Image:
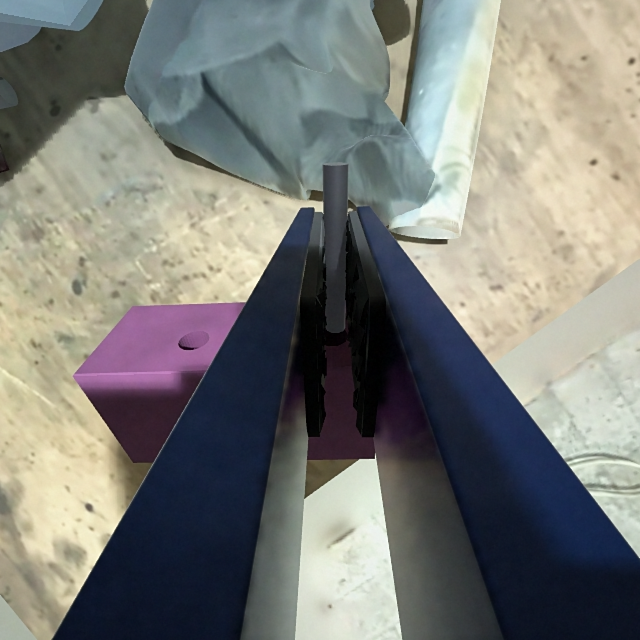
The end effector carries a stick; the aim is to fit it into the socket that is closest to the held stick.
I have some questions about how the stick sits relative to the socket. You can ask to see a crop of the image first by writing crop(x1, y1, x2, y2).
crop(270, 220, 420, 370)
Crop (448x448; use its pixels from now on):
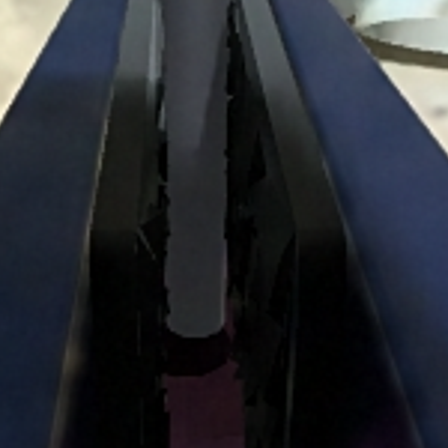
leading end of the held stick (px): [194, 321]
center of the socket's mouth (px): [186, 346]
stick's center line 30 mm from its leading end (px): [195, 26]
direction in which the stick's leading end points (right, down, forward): [0.02, 0.85, 0.53]

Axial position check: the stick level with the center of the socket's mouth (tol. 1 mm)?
yes
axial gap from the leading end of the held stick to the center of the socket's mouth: 0.7 mm
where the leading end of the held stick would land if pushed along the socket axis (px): [195, 326]

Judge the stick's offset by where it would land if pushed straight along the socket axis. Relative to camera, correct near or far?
Near

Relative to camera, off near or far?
Far

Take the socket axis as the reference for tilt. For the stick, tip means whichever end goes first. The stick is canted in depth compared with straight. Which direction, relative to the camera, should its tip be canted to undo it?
Away from the camera

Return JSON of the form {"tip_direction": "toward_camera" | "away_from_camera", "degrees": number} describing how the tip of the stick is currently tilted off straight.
{"tip_direction": "toward_camera", "degrees": 4}
